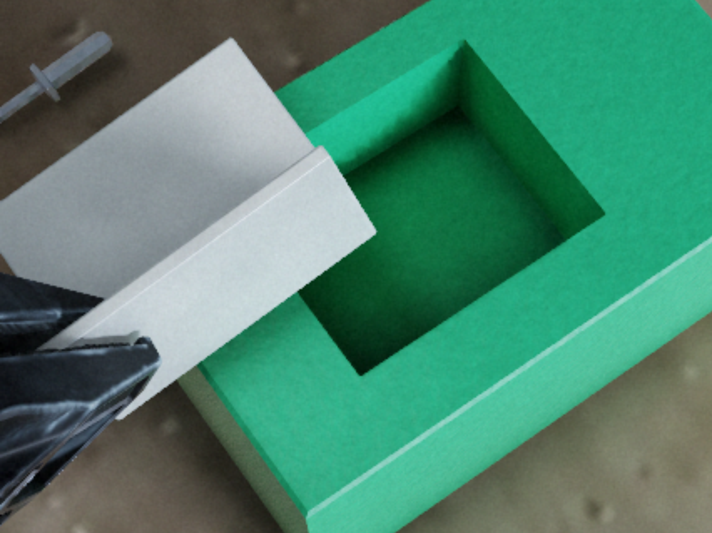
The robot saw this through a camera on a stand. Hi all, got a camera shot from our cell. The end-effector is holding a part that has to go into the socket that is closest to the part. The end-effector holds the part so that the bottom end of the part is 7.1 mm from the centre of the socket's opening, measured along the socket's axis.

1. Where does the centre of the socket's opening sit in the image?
x=414, y=200
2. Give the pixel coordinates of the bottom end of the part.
x=178, y=227
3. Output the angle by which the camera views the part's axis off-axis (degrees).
21.8°
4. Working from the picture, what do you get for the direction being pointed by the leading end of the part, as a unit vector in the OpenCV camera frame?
[0.05, 0.17, 0.98]
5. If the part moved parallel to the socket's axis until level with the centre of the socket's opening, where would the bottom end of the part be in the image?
x=184, y=248
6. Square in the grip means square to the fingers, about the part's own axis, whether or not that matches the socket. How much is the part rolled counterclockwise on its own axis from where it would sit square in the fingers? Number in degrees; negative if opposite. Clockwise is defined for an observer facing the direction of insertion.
+0.7
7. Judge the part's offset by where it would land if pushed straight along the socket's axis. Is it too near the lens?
Yes
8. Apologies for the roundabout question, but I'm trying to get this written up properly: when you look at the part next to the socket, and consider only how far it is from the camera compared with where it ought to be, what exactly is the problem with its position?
It's too close to the camera
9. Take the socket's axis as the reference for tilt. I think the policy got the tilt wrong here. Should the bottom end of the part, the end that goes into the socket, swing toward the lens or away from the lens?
toward
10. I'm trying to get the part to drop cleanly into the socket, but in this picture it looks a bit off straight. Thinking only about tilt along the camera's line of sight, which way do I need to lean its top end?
Away from the camera
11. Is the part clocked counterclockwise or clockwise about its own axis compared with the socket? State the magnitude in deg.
Clockwise, 0.2°
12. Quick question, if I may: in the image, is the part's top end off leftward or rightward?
It is off 9.6° leftward.
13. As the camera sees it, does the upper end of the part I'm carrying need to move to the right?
Yes
